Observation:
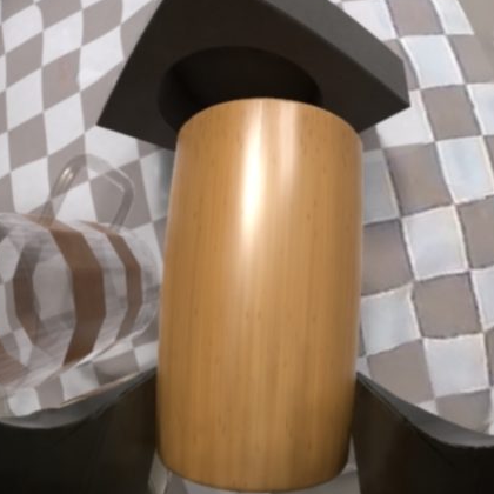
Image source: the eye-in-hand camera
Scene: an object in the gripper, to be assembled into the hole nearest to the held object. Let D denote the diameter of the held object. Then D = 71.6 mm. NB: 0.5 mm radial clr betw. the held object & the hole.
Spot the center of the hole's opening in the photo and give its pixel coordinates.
[239, 108]
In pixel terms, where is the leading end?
[270, 144]
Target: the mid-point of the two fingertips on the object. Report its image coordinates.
[256, 365]
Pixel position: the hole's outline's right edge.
[322, 120]
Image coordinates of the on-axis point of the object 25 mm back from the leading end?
[266, 203]
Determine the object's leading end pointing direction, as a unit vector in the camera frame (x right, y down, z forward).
[0.06, -1.00, 0.00]
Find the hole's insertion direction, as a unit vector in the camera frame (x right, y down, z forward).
[0.08, -0.98, 0.17]
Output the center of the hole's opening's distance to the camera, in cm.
17.5 cm
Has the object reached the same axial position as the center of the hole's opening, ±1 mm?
No
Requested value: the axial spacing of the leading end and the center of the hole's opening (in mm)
22.6
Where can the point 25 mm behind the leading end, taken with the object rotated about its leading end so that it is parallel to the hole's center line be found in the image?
[264, 199]
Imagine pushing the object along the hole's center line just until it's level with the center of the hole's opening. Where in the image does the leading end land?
[274, 104]
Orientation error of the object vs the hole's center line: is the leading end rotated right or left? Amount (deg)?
2.4° left
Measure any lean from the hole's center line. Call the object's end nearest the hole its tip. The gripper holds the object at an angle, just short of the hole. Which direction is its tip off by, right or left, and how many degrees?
Left, 2.4 degrees
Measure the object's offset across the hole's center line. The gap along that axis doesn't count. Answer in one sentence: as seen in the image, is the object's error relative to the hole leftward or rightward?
Its error is rightward.
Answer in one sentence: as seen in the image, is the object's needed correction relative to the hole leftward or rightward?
Its needed correction is leftward.
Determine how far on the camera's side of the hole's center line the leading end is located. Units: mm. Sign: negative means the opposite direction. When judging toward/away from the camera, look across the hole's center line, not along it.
5.7
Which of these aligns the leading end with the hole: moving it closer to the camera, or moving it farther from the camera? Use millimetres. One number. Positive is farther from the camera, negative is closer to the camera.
5.7
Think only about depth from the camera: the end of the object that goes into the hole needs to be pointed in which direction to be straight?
Away from the camera
